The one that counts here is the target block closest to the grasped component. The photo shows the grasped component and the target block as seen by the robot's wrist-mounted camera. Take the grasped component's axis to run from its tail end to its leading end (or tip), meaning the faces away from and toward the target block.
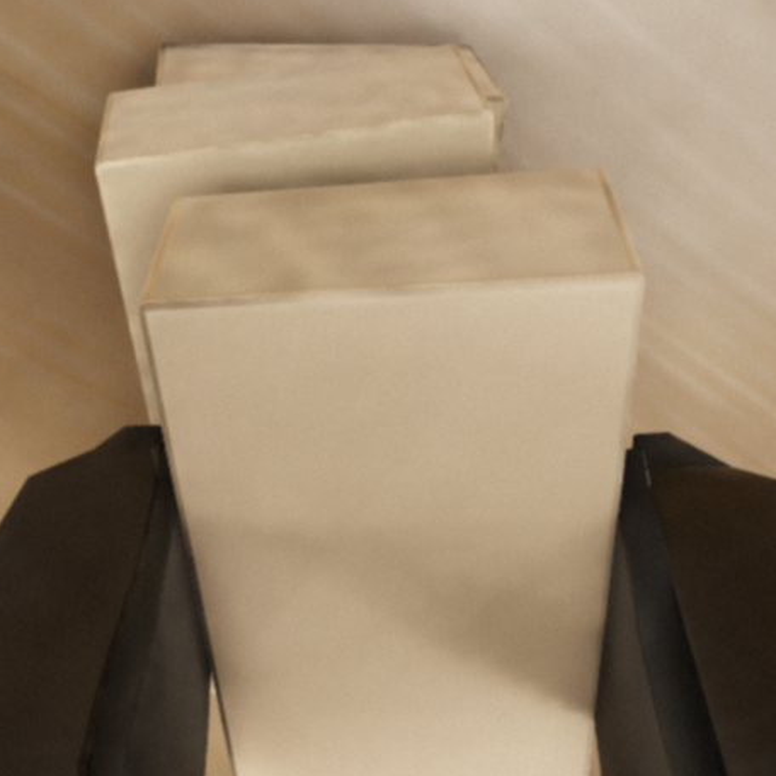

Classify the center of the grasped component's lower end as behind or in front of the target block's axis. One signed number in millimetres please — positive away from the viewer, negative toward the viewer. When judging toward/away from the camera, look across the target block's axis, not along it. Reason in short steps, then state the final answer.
Leading end at (397, 509), target block at (324, 461)
Gap along the axis ≈ 5.5 mm
Pushed straight on, it lands at (388, 468)
Its miss has a component of 19.3 px away from the viewer
Scale that way ≈ 8.69 px/mm
Offset = 19.3 / 8.69 = 2.2 mm
Answer: 2.2
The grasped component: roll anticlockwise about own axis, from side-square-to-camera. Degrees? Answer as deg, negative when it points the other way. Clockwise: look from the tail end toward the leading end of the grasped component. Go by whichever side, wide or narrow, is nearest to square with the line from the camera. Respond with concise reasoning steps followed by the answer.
Across its leading end, its midline runs from (225, 513) to (578, 505)
Square to the camera, that would run from (224, 509) to (578, 510)
So it's rolled about 2° anticlockwise
Answer: 2
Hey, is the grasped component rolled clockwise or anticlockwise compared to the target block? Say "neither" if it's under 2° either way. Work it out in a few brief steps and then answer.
Across its leading end, its midline runs from (225, 513) to (578, 505)
Matched to the target block, that would run from (225, 513) to (579, 505)
So it's rolled about 0°
Answer: neither
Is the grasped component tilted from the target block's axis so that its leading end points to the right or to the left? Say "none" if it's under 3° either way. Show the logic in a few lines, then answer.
Leading end at (397, 509)
10 mm back along its center line: (397, 592)
If it were straight, that would be at (415, 593)
The difference has a component of 18.0 px to the left
At about 12.9 px/mm, that's 18.0 / 12.9 = 1.4 mm
Its tail end leans asin(1.4 / 10) = 8° that way, so its leading end points to the right
Answer: Right
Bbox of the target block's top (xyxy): [88, 104, 498, 699]
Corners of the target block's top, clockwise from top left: (88, 162), (498, 104), (489, 669), (208, 699)
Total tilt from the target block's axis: 8°
